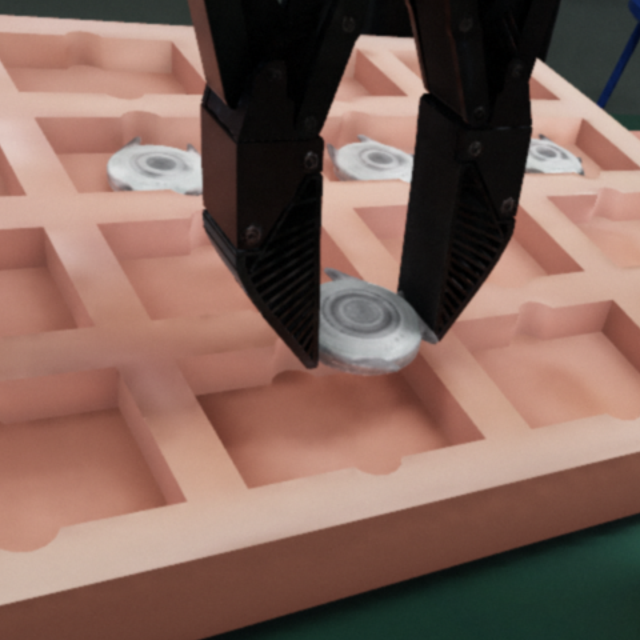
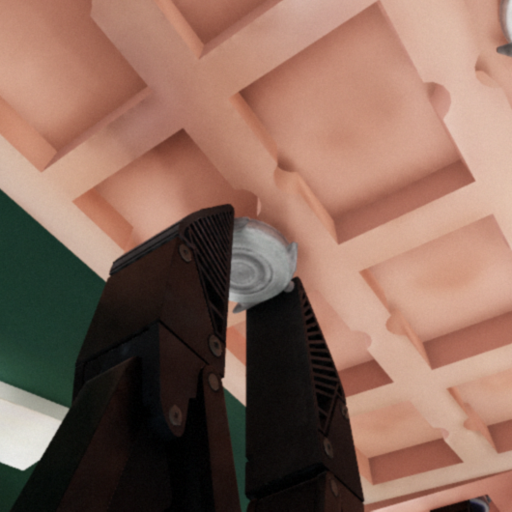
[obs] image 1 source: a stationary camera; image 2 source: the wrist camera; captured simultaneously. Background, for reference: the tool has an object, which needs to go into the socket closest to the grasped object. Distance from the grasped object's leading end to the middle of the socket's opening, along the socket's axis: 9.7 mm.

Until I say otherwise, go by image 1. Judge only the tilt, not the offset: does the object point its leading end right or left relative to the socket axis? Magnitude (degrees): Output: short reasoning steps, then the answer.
Leading end at [357, 336]
10 mm back along its center line: [361, 312]
If it were straight, that would be at [361, 311]
The difference has a component of 0.4 px right
At about 3.11 px/mm, that's 0.4 / 3.11 = 0.1 mm
Its back end leans asin(0.1 / 10) = 1° that way, so its leading end points left
=> 1 deg left
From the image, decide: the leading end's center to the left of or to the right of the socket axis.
Right
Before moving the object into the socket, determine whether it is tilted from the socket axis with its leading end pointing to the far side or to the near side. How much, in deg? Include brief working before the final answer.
Leading end at [357, 336]
10 mm back along its center line: [361, 312]
If it were straight, that would be at [361, 311]
The difference has a component of 1.3 px to the near side
At about 1.7 px/mm, that's 1.3 / 1.7 = 0.8 mm
Its back end leans asin(0.8 / 10) = 5° that way, so its leading end points to the far side
=> 5 deg to the far side
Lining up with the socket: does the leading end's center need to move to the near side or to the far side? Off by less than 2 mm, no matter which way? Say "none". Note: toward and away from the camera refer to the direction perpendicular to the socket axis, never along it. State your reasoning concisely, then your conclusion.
Image 1: leading end at [357, 336], socket at [333, 401]
Image 2: leading end at [243, 253], socket at [187, 232]
Let g be the gap along the axis, d the offset away from image 1's camera, and s the offset to the right in image 1
s ≈ 4.7 mm
In image 1 it looks 22.6 mm out along the axis: 0.78 g + 0.63 d - 0.01 s = 22.6
In image 2 it looks 24.2 mm across the axis (right is positive): 0.95 d + 0.33 s = 24.2
Solving: g = 9.8 mm, d = 23.8 mm
=> Near side
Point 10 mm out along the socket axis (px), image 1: [336, 376]
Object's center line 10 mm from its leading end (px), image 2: [240, 272]
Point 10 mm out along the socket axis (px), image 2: [183, 248]
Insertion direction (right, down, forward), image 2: [0.03, -0.49, 0.87]
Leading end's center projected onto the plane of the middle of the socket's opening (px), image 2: [244, 237]
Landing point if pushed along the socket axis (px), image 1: [353, 359]
